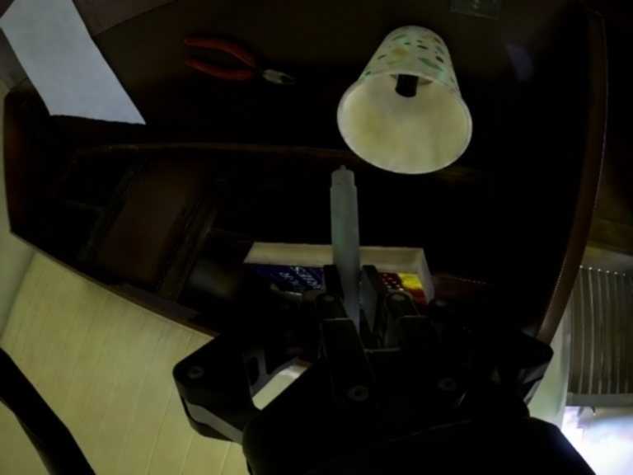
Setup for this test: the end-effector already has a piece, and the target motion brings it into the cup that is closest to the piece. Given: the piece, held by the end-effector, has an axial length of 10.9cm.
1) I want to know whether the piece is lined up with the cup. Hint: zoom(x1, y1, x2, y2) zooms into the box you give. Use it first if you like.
zoom(180, 0, 520, 340)
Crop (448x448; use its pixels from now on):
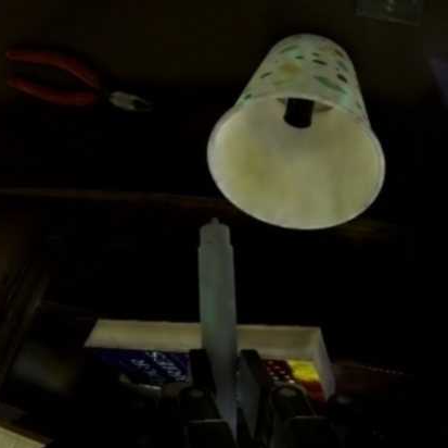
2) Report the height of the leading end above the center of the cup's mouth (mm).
30.8
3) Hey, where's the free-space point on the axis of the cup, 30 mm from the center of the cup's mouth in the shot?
(288, 212)
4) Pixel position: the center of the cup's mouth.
(295, 170)
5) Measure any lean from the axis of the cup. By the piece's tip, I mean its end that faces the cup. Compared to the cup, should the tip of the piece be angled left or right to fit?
Right.
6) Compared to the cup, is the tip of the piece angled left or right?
Left.
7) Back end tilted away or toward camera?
away
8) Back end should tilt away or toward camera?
toward
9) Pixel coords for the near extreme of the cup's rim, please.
(316, 101)
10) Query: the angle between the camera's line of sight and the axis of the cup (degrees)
41
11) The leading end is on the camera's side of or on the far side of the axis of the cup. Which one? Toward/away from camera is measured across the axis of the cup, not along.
far side
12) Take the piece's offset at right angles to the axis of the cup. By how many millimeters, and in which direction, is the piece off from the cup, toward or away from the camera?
15.9 mm away from the camera
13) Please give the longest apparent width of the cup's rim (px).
168
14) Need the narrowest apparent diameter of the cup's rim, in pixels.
125
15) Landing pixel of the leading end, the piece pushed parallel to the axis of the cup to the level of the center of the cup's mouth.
(227, 176)
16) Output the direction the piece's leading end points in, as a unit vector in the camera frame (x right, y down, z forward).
[0.00, -0.96, 0.27]
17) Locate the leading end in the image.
(214, 218)
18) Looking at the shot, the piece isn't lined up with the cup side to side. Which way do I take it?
Right
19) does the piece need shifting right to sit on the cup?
yes
